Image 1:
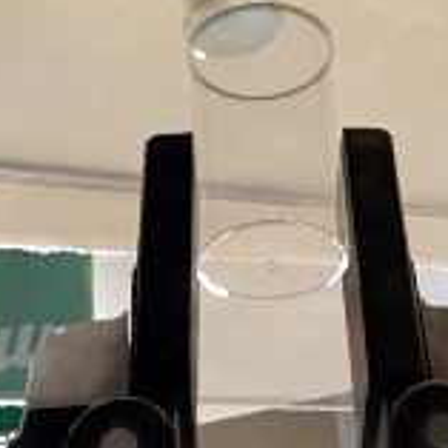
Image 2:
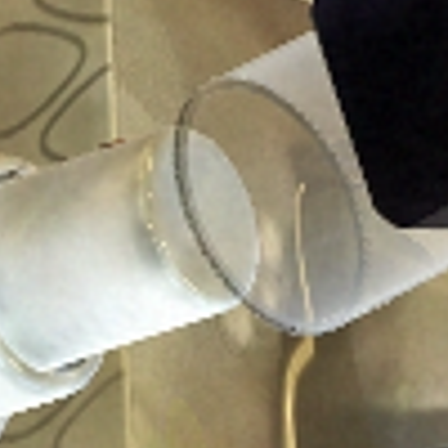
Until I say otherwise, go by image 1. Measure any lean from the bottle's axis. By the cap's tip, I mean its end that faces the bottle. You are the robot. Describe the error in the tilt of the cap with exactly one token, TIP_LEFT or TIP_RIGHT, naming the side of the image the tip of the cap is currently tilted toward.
TIP_RIGHT

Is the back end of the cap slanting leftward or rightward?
It slants leftward.

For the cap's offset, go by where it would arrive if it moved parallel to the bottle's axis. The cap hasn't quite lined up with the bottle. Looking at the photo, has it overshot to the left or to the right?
It has overshot to the right.

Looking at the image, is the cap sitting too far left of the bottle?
No

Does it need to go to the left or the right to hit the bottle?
left

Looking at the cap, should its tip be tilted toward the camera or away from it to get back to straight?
toward

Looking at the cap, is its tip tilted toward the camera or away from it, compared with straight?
away

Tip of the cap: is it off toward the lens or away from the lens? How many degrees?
Away from the lens, 6°
